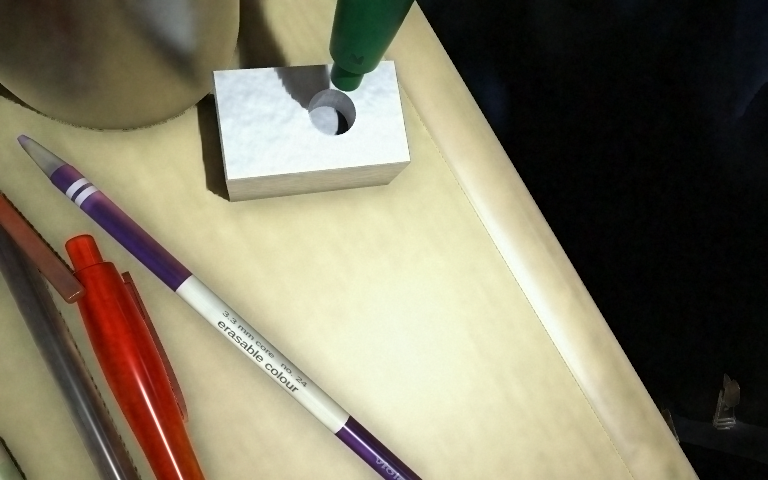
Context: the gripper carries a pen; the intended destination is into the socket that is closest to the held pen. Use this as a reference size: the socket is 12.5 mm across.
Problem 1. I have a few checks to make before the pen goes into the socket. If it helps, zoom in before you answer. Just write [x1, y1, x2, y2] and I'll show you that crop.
[250, 0, 450, 200]
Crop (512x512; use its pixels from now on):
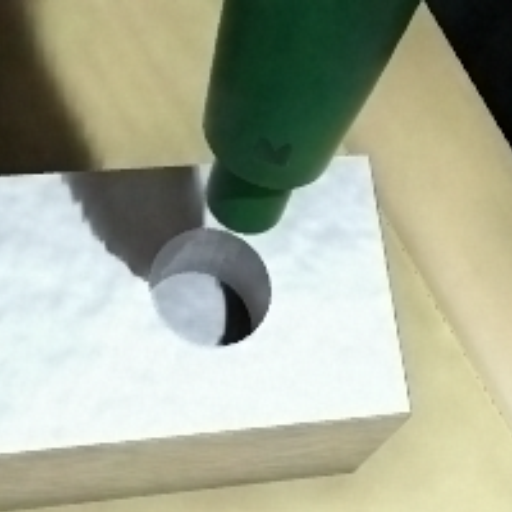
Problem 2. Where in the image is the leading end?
[241, 208]
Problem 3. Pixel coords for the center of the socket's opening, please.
[210, 287]
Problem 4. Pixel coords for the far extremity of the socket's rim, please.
[231, 233]
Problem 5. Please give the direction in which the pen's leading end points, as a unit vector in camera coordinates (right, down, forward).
[-0.29, 0.39, 0.87]
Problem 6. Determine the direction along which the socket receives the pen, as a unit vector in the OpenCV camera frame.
[-0.22, 0.12, 0.97]
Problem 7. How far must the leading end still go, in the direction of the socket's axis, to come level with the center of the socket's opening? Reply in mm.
21.1 mm
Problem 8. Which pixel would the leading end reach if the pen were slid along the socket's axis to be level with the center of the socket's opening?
[210, 290]
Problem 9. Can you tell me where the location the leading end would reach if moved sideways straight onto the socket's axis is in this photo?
[241, 204]
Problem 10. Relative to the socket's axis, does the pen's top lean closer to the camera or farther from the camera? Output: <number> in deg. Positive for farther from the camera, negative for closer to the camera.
17
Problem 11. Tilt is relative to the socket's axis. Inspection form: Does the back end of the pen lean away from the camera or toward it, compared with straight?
The back end leans 17° away from the camera.
